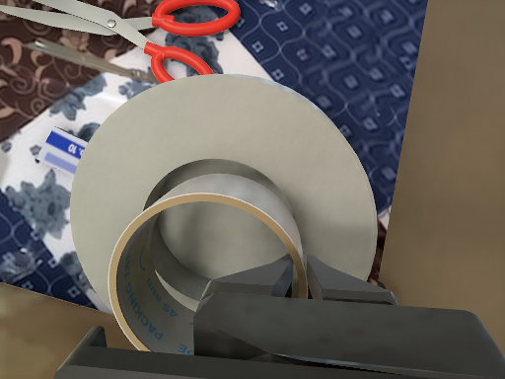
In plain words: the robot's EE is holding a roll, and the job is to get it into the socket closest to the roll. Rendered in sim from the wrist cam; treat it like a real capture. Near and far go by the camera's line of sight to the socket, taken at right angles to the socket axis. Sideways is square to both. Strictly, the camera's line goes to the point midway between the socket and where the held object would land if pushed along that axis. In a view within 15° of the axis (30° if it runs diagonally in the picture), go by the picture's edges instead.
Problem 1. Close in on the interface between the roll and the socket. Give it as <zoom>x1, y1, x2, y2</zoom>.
<zoom>40, 69, 350, 379</zoom>
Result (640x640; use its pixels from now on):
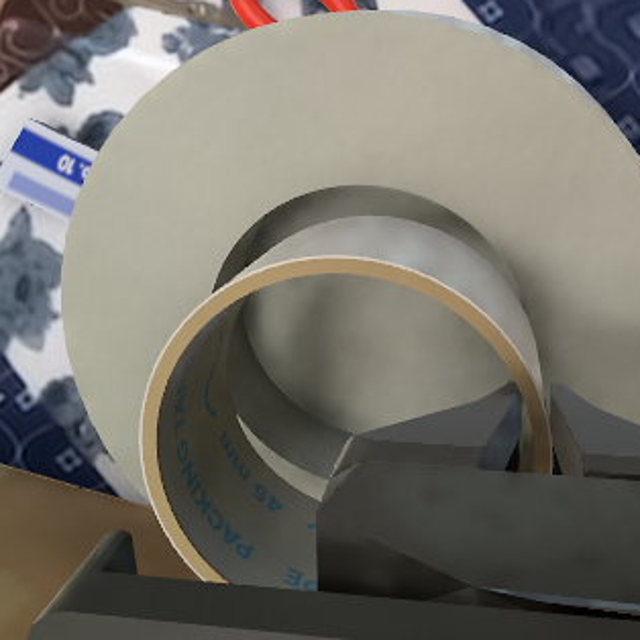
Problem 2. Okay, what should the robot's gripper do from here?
Swing the roll's rear end 5.4° further from the camera, pivoting on its leading end. Shift the roll 5 mm to the left and 4 mm nearer to the camera. Then push it straight in.
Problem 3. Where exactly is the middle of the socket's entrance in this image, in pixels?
(367, 345)
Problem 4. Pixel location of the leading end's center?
(374, 377)
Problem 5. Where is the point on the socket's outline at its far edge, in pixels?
(313, 474)
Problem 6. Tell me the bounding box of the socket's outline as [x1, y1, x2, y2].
[208, 186, 530, 487]
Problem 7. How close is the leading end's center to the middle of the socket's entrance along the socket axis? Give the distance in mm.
6 mm
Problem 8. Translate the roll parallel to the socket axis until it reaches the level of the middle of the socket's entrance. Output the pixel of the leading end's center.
(379, 366)
